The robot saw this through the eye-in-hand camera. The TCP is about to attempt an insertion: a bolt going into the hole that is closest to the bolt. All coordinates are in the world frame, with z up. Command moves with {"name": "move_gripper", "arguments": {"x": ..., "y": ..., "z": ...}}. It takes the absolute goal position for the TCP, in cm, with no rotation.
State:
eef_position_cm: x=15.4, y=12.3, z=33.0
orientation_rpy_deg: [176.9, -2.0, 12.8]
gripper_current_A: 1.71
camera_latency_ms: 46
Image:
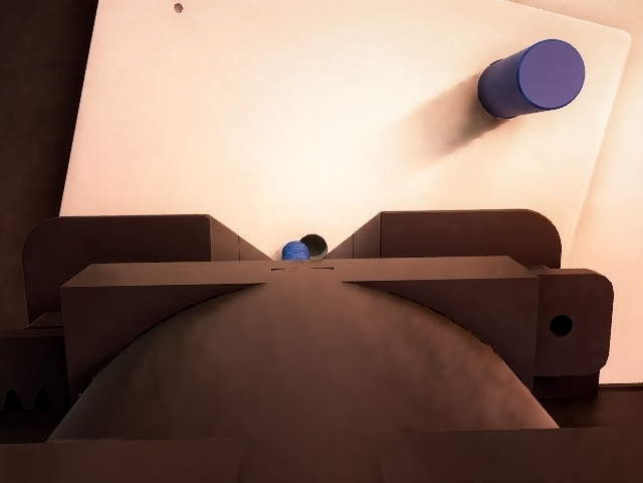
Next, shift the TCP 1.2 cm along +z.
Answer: {"name": "move_gripper", "arguments": {"x": 15.4, "y": 12.3, "z": 34.2}}
